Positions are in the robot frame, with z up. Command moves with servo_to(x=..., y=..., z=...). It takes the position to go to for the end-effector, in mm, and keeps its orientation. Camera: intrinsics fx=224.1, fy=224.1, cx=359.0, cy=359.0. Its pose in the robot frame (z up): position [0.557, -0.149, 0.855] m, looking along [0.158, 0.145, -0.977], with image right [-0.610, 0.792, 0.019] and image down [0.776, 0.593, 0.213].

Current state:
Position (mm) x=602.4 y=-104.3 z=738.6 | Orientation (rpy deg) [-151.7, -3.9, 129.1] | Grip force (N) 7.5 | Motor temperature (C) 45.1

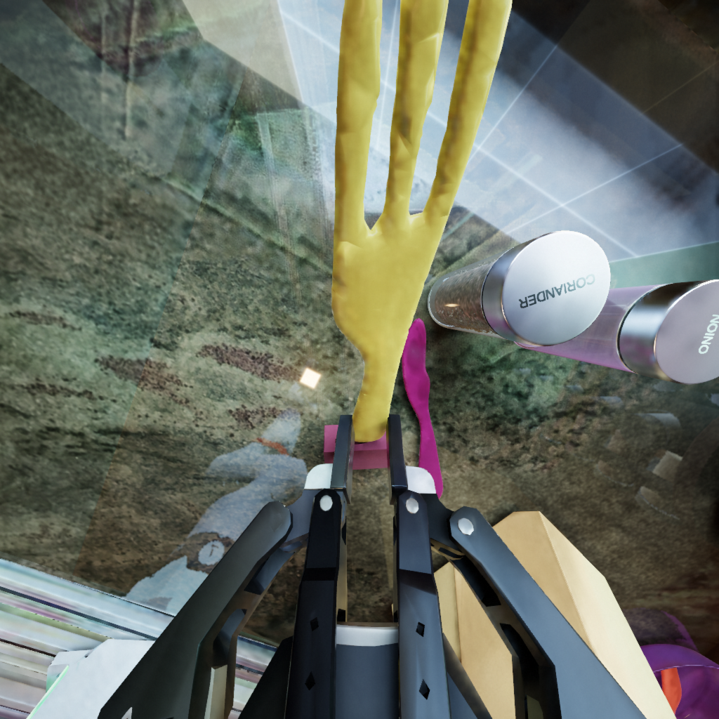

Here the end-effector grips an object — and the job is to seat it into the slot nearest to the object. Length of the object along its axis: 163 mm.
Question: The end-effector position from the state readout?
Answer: x=602.4 y=-104.3 z=738.6
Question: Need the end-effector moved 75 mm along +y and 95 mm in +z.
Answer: servo_to(x=602.4, y=-29.3, z=833.6)
